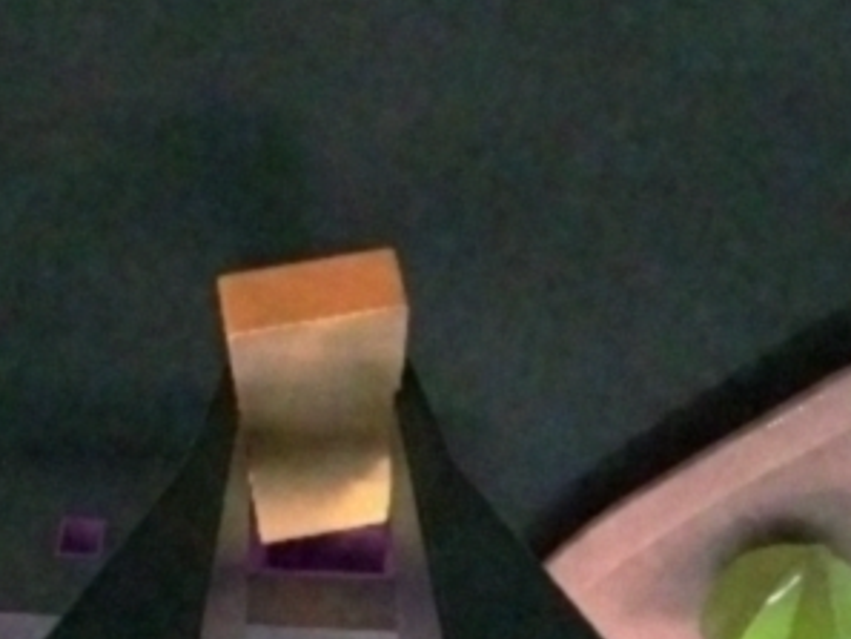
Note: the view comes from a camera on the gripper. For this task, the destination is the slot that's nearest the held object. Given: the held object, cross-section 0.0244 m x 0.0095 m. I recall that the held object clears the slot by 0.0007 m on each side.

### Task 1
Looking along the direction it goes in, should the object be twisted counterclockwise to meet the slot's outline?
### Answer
No.
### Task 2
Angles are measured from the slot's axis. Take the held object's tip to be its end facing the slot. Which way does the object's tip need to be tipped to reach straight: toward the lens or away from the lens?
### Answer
Toward the lens, by 11°.
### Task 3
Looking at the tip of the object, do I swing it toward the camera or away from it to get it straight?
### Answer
Toward
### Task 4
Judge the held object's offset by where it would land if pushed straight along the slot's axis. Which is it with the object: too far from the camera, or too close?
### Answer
Too close to the camera, 3.0 mm.
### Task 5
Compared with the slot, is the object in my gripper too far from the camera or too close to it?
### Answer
It's too close to the camera.
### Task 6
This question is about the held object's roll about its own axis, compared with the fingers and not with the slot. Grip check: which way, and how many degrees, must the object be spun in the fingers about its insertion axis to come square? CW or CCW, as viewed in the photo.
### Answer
CW 10°
